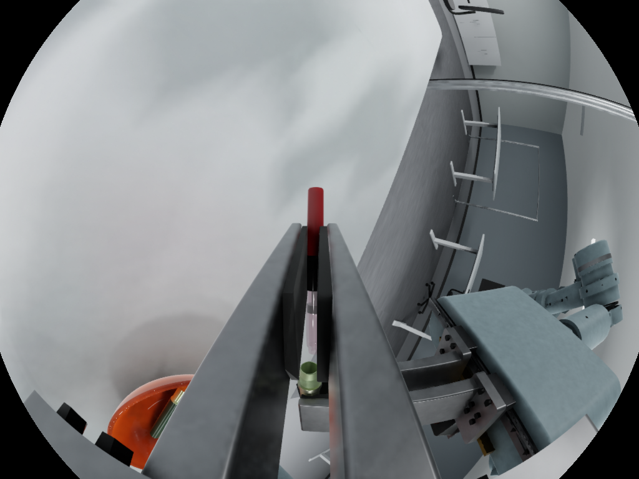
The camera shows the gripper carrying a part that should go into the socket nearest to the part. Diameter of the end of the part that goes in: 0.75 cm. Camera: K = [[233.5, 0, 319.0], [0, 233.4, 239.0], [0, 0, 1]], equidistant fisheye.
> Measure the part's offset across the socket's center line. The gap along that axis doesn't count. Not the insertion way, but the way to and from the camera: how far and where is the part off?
7 mm too far from the camera
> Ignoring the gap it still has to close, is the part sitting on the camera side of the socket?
No
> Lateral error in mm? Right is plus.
2 mm
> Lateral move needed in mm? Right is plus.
-2 mm
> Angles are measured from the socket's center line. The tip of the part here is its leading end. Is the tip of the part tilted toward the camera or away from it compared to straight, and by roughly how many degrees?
Toward the camera, 16°
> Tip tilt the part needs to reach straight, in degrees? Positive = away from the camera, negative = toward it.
+16°
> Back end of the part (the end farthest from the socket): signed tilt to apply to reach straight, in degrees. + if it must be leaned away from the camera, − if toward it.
-16°
